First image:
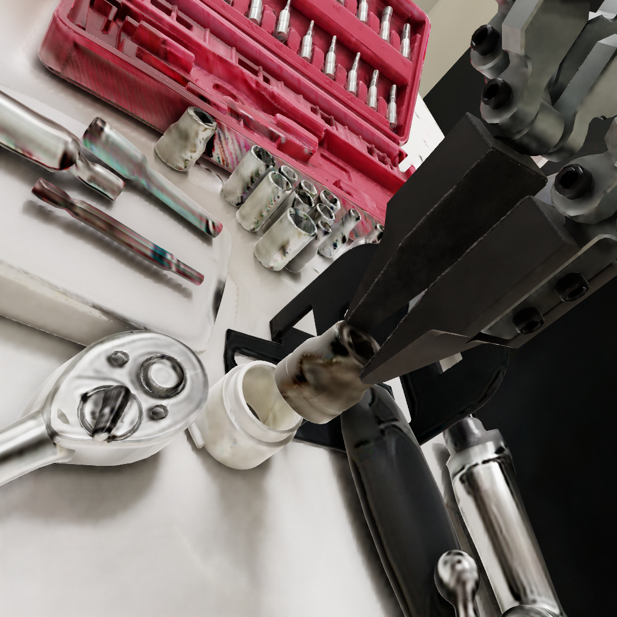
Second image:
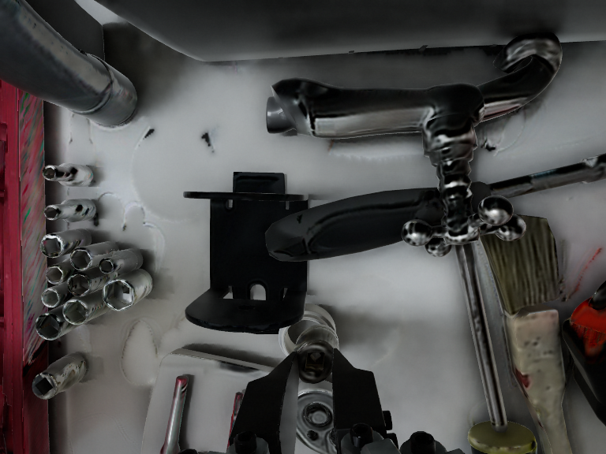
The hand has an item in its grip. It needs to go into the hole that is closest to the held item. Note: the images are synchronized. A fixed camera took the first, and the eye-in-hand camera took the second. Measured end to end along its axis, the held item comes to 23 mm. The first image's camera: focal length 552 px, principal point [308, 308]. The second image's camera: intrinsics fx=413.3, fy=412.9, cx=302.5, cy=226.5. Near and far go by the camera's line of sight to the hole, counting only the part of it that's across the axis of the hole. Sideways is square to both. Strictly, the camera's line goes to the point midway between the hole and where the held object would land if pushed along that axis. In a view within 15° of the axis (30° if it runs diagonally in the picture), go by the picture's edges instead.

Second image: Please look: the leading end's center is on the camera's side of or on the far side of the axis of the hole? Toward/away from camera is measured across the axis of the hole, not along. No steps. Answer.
Camera's side
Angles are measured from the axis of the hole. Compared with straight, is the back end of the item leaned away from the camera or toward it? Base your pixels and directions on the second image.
Toward the camera
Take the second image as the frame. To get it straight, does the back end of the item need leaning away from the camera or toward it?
Away from the camera
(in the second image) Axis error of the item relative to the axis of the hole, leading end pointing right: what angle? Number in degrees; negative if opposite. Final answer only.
1
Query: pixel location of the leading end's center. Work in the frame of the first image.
[303, 392]
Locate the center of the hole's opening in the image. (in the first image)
[272, 396]
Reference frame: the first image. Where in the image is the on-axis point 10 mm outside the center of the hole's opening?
[293, 377]
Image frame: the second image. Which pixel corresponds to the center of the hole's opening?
[307, 341]
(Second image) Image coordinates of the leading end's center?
[317, 346]
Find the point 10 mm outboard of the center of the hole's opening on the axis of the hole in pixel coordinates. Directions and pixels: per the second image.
[306, 349]
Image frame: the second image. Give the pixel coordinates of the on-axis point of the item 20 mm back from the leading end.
[315, 363]
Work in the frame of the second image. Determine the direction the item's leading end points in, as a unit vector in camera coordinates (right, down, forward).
[0.06, -0.05, 1.00]
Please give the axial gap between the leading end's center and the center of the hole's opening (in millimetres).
11 mm
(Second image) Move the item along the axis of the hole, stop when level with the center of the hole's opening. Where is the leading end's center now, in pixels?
[317, 337]
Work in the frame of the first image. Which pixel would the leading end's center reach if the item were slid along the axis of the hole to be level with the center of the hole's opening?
[280, 411]
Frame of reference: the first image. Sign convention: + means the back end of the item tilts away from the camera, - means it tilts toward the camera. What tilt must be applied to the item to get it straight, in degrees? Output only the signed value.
-2
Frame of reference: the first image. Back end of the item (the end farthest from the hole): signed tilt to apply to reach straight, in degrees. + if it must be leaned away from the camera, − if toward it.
-2°
